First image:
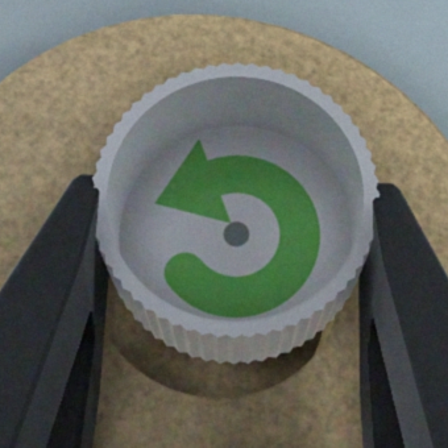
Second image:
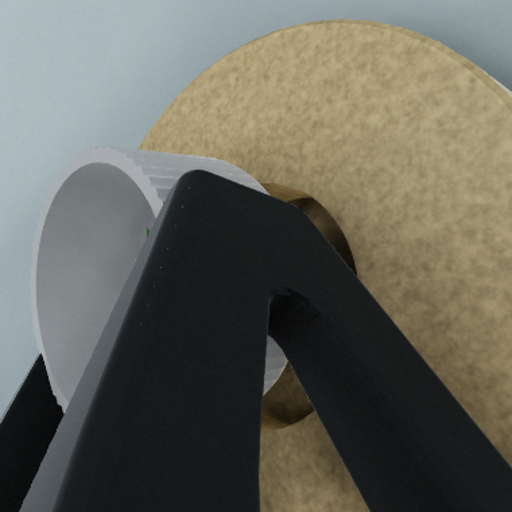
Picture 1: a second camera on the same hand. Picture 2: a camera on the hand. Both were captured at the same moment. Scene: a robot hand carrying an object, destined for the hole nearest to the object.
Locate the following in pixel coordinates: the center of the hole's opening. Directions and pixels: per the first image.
(217, 270)
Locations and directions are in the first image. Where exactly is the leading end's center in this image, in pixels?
(236, 238)
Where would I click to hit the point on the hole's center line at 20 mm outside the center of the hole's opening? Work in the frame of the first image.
(241, 208)
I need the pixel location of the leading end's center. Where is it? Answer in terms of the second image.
(210, 283)
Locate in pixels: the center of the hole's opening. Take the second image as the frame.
(251, 301)
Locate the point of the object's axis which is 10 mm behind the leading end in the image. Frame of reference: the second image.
(145, 287)
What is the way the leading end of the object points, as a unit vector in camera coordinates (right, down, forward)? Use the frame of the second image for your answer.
[0.80, 0.03, 0.60]
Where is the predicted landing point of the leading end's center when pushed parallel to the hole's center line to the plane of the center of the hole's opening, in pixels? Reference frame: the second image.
(254, 289)
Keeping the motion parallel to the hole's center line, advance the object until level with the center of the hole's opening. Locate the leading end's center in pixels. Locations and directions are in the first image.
(226, 262)
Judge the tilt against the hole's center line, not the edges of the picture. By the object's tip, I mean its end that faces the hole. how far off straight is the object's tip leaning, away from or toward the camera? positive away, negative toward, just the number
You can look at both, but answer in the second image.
-3°
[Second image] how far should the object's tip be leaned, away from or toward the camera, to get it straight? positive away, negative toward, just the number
+3°
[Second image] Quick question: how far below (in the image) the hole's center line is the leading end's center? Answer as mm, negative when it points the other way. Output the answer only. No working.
-1.6
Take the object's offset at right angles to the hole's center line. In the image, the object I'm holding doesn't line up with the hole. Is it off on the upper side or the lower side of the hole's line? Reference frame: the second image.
upper
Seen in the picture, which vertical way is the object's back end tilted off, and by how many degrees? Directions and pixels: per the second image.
Down, 9°
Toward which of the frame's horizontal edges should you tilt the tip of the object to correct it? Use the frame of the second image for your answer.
Toward the bottom edge
